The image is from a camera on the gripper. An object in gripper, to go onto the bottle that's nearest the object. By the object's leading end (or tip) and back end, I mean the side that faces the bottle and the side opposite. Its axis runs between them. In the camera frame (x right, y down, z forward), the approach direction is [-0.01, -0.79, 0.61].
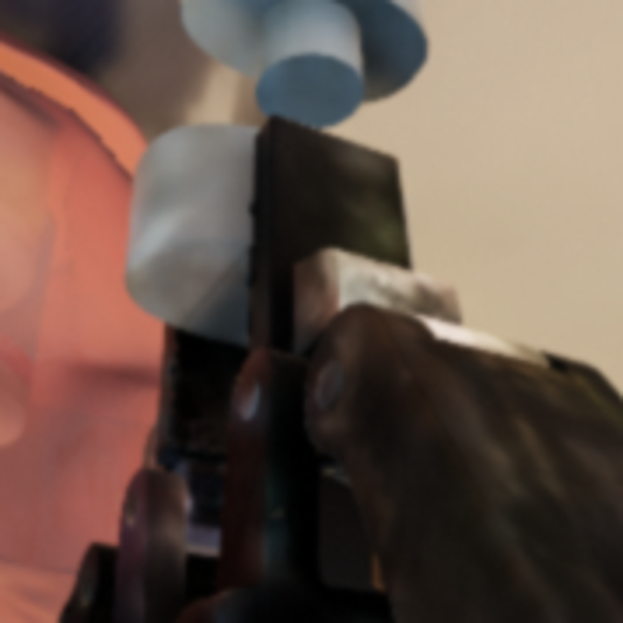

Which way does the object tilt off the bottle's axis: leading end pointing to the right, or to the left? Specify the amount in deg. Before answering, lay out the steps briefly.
Leading end at (275, 196)
10 mm back along its center line: (276, 247)
If it were straight, that would be at (275, 247)
The difference has a component of 0.5 px to the right
At about 6.55 px/mm, that's 0.5 / 6.55 = 0.1 mm
Its back end leans asin(0.1 / 10) = 1° that way, so its leading end points to the left
Answer: 1° left

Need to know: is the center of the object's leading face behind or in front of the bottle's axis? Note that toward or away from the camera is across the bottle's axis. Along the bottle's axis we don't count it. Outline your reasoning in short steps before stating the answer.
Leading end at (275, 196), bottle at (309, 94)
Gap along the axis ≈ 17.1 mm
Pushed straight on, it lands at (274, 118)
Its miss has a component of 23.1 px away from the viewer
Scale that way ≈ 4.15 px/mm
Offset = 23.1 / 4.15 = 5.6 mm
Answer: Behind

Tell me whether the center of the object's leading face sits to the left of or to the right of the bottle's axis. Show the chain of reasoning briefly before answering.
Leading end at (275, 196), bottle at (309, 94)
Gap along the axis ≈ 17.1 mm
Pushed straight on, it lands at (274, 118)
Its miss has a component of 36.3 px to the left
Scale that way ≈ 5.94 px/mm
Offset = 36.3 / 5.94 = 6.1 mm
Answer: Left

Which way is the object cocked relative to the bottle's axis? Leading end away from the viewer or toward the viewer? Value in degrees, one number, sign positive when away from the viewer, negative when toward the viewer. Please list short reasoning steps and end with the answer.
Leading end at (275, 196)
10 mm back along its center line: (276, 247)
If it were straight, that would be at (275, 247)
The difference has a component of 0.2 px away from the viewer
At about 3.77 px/mm, that's 0.2 / 3.77 = 0.1 mm
Its back end leans asin(0.1 / 10) = 1° that way, so its leading end points toward the viewer
Answer: -1

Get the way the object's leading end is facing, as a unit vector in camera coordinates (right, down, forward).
[-0.02, -0.79, 0.61]

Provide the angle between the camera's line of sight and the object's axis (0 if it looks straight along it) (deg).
52

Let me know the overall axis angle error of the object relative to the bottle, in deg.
1
